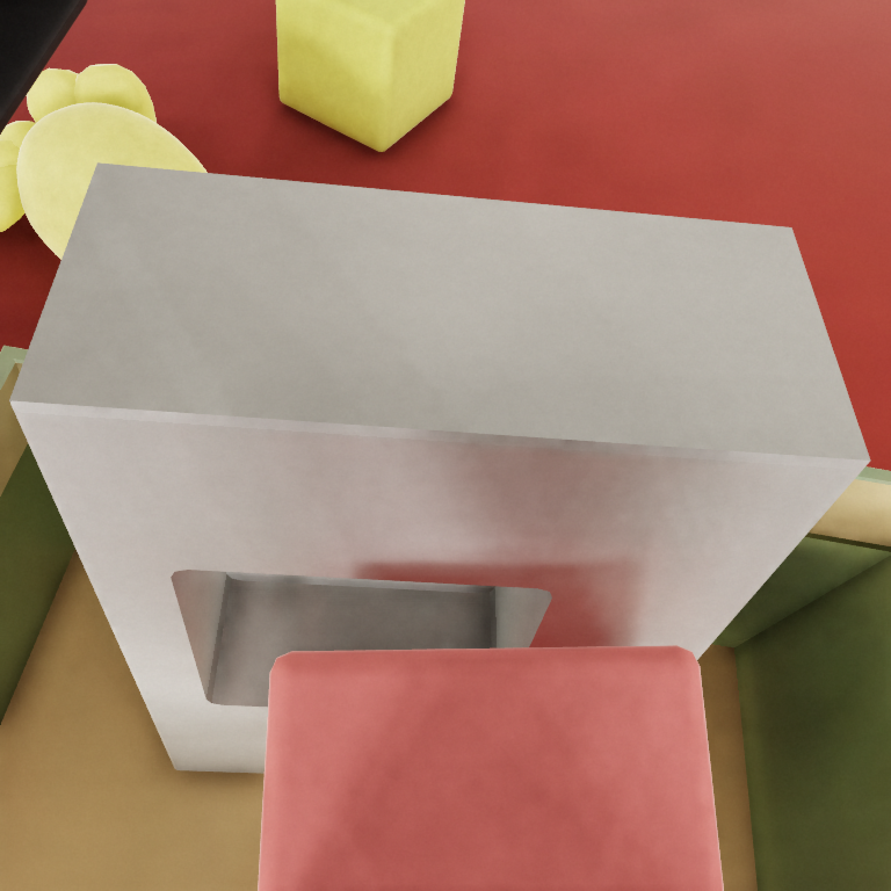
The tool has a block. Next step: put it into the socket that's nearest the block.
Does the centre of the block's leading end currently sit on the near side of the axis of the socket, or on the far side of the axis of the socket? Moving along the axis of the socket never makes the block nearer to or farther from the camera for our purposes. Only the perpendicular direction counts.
near side
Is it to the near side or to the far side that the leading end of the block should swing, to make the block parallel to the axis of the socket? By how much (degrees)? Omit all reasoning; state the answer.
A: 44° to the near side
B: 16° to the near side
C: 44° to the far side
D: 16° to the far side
D
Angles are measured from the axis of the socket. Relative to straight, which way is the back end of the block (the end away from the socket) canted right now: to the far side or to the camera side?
Far side
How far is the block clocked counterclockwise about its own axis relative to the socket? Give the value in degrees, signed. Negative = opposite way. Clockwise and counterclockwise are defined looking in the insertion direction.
8
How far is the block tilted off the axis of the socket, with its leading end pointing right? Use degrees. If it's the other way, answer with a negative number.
-1
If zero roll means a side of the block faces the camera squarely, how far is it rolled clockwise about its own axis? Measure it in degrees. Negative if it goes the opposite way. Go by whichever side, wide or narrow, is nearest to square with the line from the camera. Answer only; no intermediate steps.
1
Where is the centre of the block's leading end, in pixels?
[481, 669]
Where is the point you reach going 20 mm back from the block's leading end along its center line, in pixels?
[484, 792]
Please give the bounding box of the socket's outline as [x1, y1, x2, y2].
[168, 568, 556, 716]
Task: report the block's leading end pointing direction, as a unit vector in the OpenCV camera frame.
[-0.01, -0.94, 0.35]
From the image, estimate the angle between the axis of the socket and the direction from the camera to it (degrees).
67
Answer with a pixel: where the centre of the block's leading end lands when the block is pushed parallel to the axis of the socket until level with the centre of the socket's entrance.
[480, 625]
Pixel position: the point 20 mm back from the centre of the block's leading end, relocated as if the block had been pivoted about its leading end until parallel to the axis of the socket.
[484, 788]
